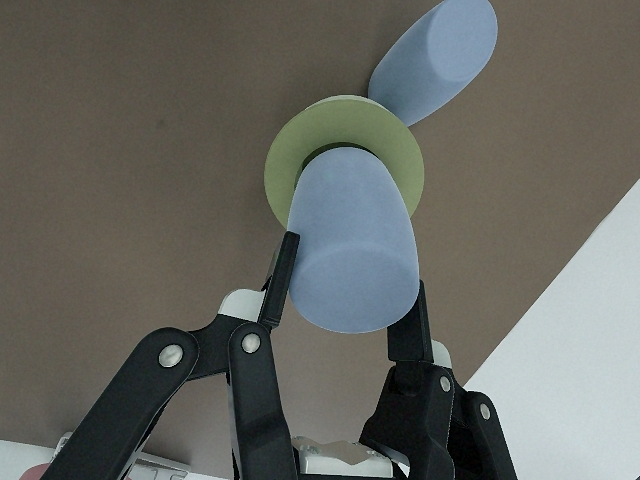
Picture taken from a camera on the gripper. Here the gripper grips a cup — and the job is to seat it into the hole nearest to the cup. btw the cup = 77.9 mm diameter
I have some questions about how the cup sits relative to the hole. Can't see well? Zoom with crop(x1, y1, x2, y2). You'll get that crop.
crop(240, 120, 490, 370)
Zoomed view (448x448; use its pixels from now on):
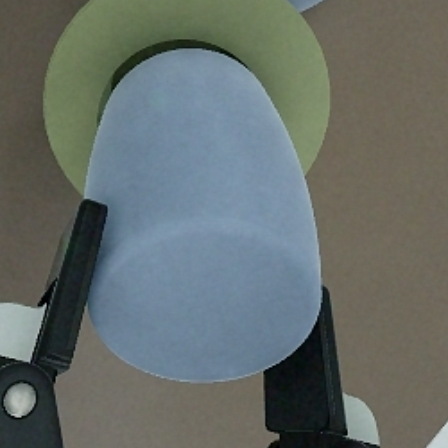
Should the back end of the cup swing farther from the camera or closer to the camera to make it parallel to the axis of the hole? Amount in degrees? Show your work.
If it were straight, the cup would be seen about 25° from end-on
It's seen about 22° from end-on
Its back end leans 25 - 22 = 3° closer to the camera, so its leading end points farther from the camera
Answer: Farther, 3°
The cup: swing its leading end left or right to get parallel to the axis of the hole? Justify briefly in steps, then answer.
Leading end at (185,139)
50 mm back along its center line: (190,195)
If it were straight, that would be at (182,202)
The difference has a component of 7.4 px right
At about 2.88 px/mm, that's 7.4 / 2.88 = 2.6 mm
Its back end leans asin(2.6 / 50) = 3° that way, so its leading end points left
Answer: Right
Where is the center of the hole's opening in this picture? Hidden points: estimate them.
(180,129)
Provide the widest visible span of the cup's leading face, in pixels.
174 px
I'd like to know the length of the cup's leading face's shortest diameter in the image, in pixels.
162 px
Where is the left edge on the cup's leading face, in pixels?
(101,137)
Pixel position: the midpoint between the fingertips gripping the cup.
(198,242)
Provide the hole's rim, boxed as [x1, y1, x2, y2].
[97, 39, 267, 199]
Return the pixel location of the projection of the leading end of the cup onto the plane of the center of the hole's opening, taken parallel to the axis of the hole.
(186,133)
